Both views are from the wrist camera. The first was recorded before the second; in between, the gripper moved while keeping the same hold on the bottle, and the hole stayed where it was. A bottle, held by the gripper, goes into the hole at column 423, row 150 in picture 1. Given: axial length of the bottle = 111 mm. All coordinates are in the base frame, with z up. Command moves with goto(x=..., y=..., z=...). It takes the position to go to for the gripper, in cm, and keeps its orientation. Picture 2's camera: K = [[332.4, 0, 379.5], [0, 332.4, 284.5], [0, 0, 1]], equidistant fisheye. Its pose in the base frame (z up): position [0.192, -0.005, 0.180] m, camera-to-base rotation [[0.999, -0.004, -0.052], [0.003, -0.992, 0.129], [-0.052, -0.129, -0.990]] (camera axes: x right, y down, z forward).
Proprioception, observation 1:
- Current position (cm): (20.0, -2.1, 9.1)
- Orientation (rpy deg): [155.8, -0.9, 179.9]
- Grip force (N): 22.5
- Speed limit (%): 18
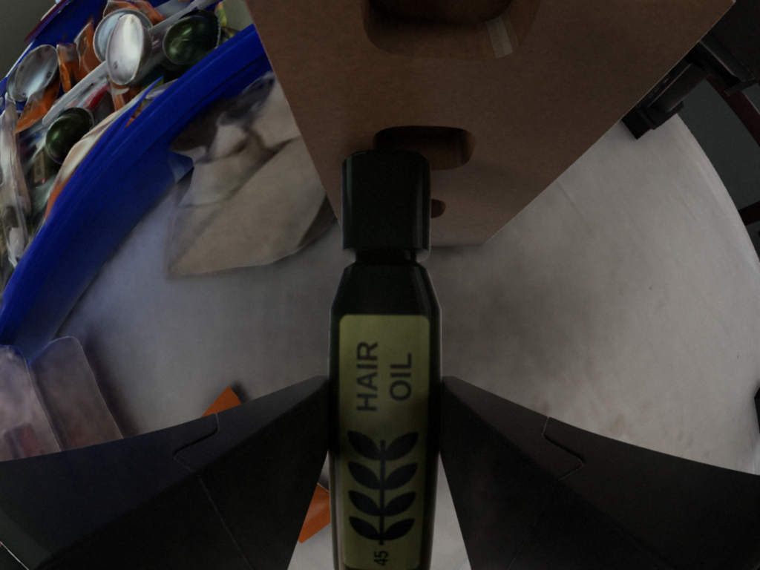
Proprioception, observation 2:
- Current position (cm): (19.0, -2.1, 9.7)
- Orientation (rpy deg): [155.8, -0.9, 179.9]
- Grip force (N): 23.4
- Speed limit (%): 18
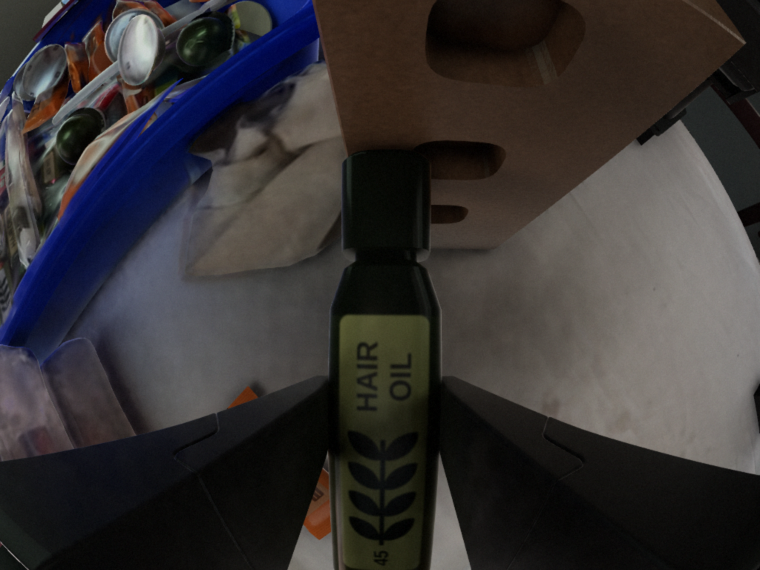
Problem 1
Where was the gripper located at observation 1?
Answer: (20.0, -2.1, 9.1)

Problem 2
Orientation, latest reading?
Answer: [155.8, -0.9, 179.9]
